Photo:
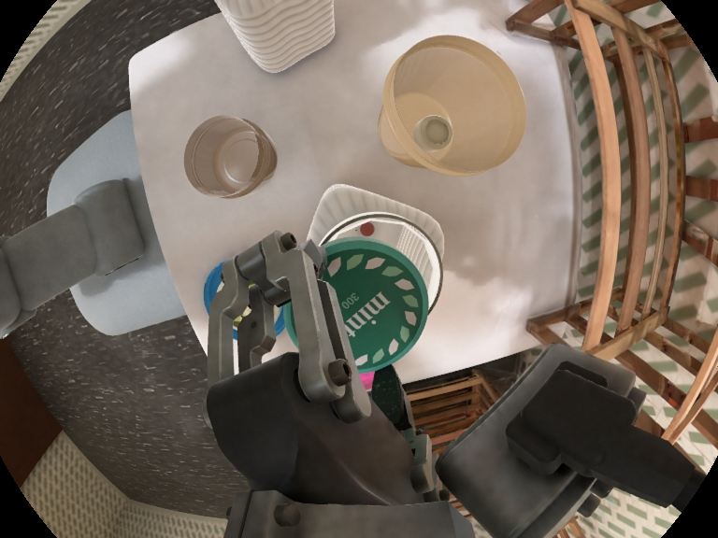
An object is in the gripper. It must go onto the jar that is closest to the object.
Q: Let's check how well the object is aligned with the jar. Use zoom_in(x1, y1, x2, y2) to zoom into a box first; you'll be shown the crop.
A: zoom_in(190, 150, 480, 440)
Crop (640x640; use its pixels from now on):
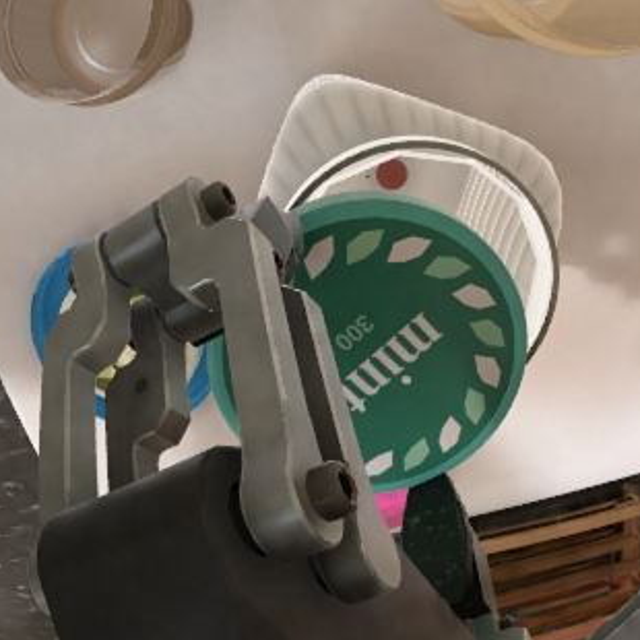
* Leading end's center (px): (367, 345)
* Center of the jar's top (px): (416, 293)
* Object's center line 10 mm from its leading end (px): (370, 360)
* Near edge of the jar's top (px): (377, 145)
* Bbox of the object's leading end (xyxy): [211, 191, 516, 472]
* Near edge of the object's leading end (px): (323, 196)
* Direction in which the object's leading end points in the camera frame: [-0.10, -0.27, 0.96]
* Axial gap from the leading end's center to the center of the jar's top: 3.3 mm
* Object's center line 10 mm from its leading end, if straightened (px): (369, 361)

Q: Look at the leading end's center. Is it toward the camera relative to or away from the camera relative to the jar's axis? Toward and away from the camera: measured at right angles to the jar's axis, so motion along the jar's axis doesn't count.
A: Away

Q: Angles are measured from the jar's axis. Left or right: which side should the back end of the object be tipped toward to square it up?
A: Left
